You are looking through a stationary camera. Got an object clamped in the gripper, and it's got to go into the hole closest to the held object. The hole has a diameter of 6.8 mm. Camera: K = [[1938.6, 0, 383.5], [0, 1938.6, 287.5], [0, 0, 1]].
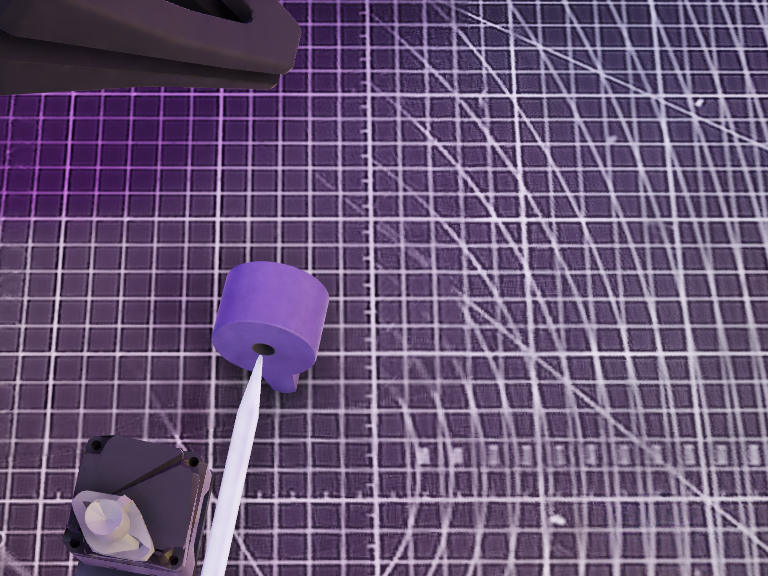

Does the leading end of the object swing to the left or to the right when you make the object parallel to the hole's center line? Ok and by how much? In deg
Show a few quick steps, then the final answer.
Leading end at (260, 355)
50 mm back along its center line: (226, 515)
If it were straight, that would be at (225, 507)
The difference has a component of 2.6 px to the right
At about 3.53 px/mm, that's 2.6 / 3.53 = 0.7 mm
Its rear end leans asin(0.7 / 50) = 1° that way, so its leading end points to the left
Answer: 1 degree right
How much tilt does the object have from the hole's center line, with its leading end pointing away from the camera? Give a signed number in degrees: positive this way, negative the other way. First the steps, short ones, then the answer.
If it were straight, the object would be seen about 62° from end-on
It's seen about 69° from end-on
Its rear end leans 69 - 62 = 7° further from the camera, so its leading end points nearer to the camera
Answer: -7
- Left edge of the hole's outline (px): (252, 346)
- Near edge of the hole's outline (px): (264, 344)
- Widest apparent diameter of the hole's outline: 23 px
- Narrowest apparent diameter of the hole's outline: 11 px
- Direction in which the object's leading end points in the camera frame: [0.17, -0.90, 0.40]
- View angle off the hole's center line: 62 degrees
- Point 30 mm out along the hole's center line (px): (242, 438)
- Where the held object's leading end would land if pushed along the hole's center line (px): (262, 346)
